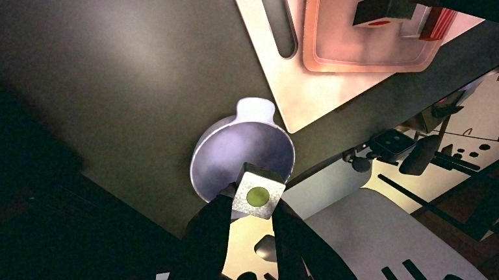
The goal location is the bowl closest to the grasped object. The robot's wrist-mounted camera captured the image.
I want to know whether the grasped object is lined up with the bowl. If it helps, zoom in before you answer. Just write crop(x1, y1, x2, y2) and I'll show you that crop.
crop(130, 50, 350, 270)
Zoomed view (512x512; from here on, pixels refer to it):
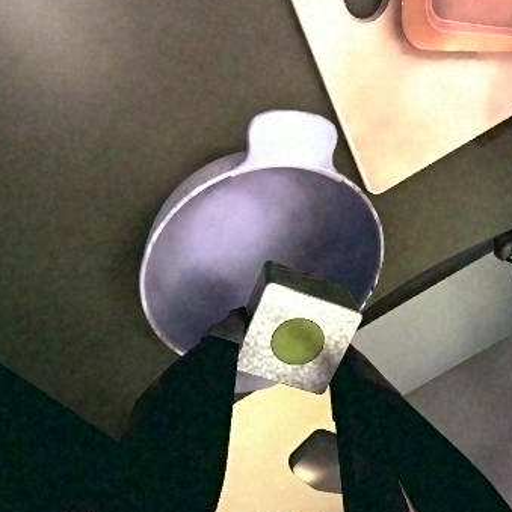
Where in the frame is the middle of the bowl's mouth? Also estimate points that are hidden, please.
(272, 280)
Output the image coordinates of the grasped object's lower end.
(290, 310)
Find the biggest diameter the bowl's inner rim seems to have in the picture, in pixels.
245 px
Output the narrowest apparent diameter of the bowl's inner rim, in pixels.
190 px
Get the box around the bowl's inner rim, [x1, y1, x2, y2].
[145, 167, 380, 367]
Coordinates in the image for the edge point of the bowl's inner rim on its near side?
(226, 177)
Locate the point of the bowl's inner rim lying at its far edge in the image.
(304, 354)
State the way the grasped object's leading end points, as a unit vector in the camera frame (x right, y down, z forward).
[-0.08, -0.25, 0.97]
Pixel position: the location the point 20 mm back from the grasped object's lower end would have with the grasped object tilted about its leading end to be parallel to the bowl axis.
(307, 347)
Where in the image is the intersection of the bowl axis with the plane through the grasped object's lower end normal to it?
(286, 315)
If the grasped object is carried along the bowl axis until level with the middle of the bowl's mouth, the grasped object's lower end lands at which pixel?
(275, 276)
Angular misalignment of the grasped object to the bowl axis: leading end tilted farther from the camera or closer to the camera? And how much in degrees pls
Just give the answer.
Farther, 15.0°
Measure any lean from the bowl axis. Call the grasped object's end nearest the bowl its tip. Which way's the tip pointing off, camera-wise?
Away from the camera.
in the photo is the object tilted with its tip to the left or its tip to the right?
right
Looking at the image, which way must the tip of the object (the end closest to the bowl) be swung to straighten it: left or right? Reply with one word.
left
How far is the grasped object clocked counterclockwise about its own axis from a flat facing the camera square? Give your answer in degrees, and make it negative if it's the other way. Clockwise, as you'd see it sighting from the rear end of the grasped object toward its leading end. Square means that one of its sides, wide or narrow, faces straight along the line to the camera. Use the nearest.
-33.5
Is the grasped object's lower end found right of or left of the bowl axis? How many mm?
Right, 2.2 mm
